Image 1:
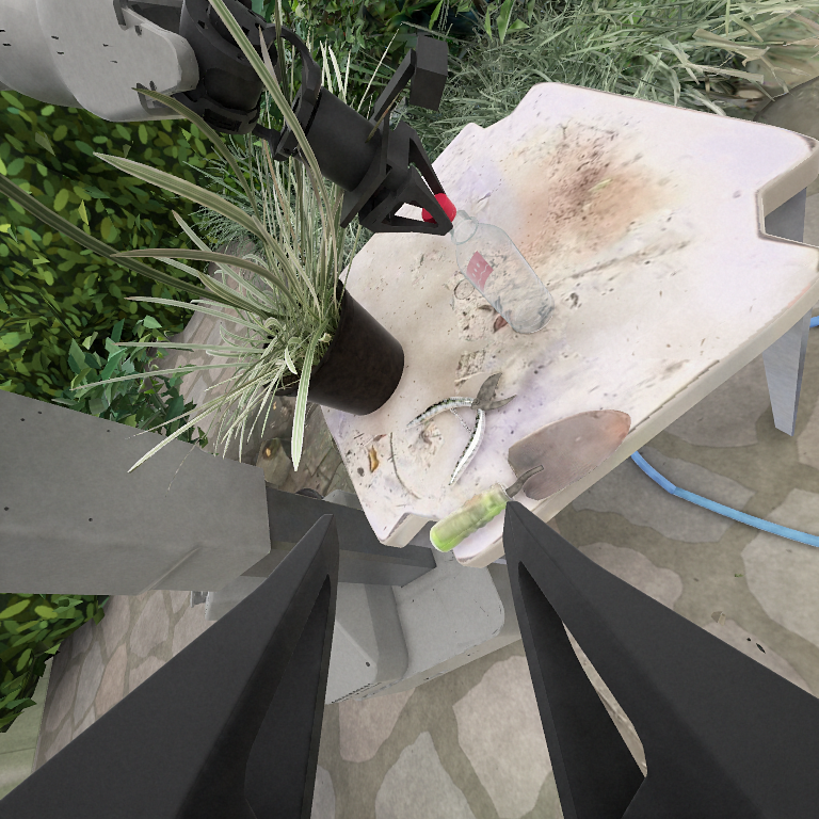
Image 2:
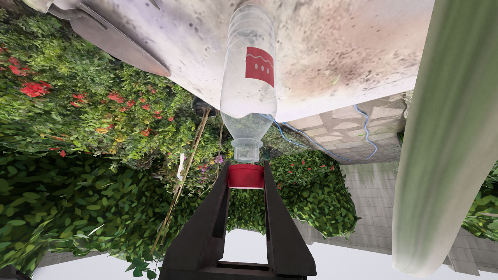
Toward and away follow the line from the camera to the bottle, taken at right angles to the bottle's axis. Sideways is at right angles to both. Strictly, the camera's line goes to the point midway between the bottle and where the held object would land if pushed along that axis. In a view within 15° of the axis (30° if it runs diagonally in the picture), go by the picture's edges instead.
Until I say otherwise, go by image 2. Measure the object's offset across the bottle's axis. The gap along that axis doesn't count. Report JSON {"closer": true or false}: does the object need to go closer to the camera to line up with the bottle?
{"closer": false}
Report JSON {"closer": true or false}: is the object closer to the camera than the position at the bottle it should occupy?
{"closer": true}
